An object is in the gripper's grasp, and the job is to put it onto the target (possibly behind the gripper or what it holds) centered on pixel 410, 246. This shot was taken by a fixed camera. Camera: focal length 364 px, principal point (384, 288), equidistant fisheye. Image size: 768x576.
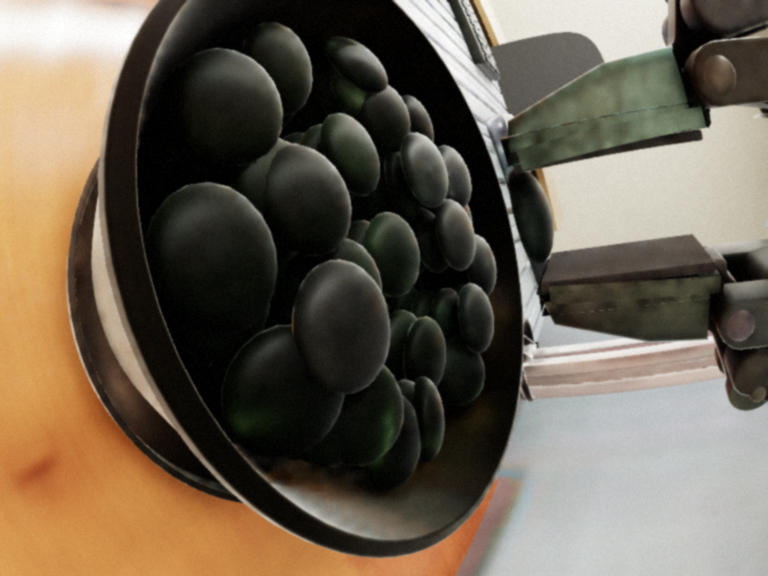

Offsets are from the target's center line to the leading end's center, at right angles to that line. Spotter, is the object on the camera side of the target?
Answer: No

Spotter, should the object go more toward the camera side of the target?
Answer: Yes

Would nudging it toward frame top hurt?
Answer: Yes

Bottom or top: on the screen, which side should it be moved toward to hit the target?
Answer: bottom

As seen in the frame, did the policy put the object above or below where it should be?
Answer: Above
